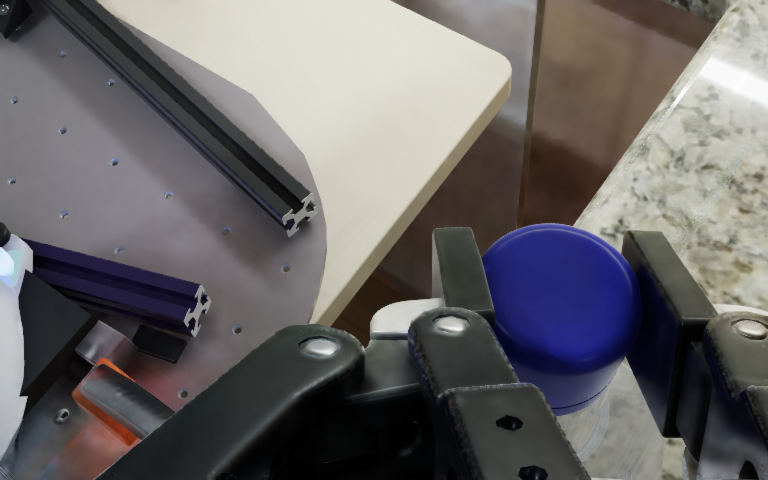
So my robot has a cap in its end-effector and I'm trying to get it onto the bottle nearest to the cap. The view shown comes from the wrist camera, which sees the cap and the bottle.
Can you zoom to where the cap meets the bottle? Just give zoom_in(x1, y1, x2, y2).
zoom_in(420, 210, 670, 460)
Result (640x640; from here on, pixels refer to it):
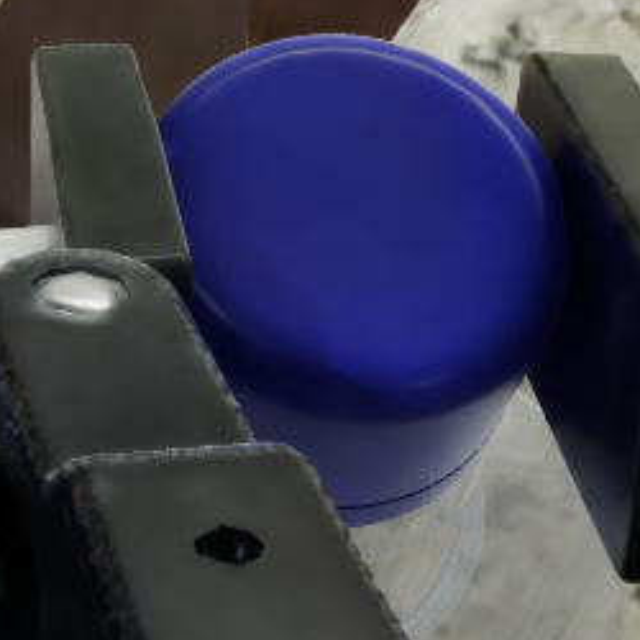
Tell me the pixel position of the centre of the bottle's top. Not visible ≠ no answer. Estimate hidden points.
(324, 411)
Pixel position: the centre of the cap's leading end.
(306, 344)
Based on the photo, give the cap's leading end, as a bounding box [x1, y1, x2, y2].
[110, 175, 505, 530]
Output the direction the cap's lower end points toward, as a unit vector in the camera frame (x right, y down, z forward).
[-0.01, 0.55, 0.84]
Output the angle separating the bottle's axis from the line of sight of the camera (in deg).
21 degrees
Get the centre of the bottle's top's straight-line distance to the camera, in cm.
18.3 cm
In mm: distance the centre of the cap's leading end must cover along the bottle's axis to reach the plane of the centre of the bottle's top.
8.3 mm
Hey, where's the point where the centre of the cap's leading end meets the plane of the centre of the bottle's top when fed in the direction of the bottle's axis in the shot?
(299, 384)
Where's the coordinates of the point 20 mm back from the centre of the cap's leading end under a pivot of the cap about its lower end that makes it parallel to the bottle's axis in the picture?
(326, 231)
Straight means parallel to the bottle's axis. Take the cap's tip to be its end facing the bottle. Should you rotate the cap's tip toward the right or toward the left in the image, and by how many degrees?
Toward the right, 4°
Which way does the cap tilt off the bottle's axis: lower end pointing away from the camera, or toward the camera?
toward
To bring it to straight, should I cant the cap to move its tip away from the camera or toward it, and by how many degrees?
Tip away from the camera, 5°
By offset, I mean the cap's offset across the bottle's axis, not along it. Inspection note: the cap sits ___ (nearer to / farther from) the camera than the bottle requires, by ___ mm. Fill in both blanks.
Farther from, 1.7 mm
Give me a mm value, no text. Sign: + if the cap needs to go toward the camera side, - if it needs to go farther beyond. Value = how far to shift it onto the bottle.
1.7
